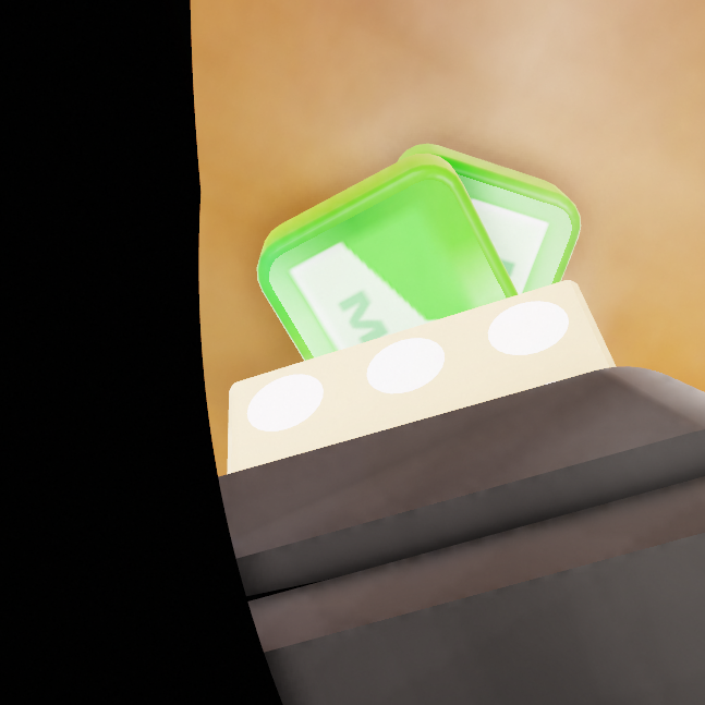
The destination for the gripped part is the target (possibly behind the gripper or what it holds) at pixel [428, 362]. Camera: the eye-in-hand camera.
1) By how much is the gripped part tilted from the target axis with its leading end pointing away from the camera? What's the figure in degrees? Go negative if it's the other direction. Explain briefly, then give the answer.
Leading end at (443, 450)
10 mm back along its center line: (453, 493)
If it were straight, that would be at (450, 478)
The difference has a component of 17.3 px away from the camera
At about 5.63 px/mm, that's 17.3 / 5.63 = 3.1 mm
Its rear end leans asin(3.1 / 10) = 18° that way, so its leading end points toward the camera
Answer: -18
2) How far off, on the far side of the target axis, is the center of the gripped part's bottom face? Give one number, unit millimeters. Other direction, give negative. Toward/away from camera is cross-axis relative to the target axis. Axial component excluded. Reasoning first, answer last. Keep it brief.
Leading end at (443, 450), target at (428, 362)
Gap along the axis ≈ 70.8 mm
Pushed straight on, it lands at (414, 317)
Its miss has a component of 47.0 px toward the camera
Scale that way ≈ 4.0 px/mm
Offset = 47.0 / 4.0 = 11.8 mm
Answer: -11.8
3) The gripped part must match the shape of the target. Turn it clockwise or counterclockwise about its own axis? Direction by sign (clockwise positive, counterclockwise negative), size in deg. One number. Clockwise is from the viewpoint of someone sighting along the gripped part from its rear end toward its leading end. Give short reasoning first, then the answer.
Across its leading end, its midline runs from (289, 496) to (601, 402)
Matched to the target, that would run from (301, 513) to (595, 383)
So it's rolled about 10° clockwise
Answer: -10
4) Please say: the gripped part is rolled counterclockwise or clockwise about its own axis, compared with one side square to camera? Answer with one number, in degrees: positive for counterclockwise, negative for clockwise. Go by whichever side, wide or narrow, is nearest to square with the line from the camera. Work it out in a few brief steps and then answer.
Across its leading end, its midline runs from (289, 496) to (601, 402)
Square to the camera, that would run from (284, 486) to (603, 414)
So it's rolled about 6° counterclockwise
Answer: 6
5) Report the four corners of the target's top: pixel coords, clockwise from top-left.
(244, 263), (445, 156), (594, 451), (413, 540)
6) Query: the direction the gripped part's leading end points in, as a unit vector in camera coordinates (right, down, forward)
[-0.13, -0.61, 0.78]
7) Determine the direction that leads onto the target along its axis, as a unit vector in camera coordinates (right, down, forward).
[-0.07, -0.35, 0.94]
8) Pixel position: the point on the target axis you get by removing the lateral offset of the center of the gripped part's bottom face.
(462, 509)
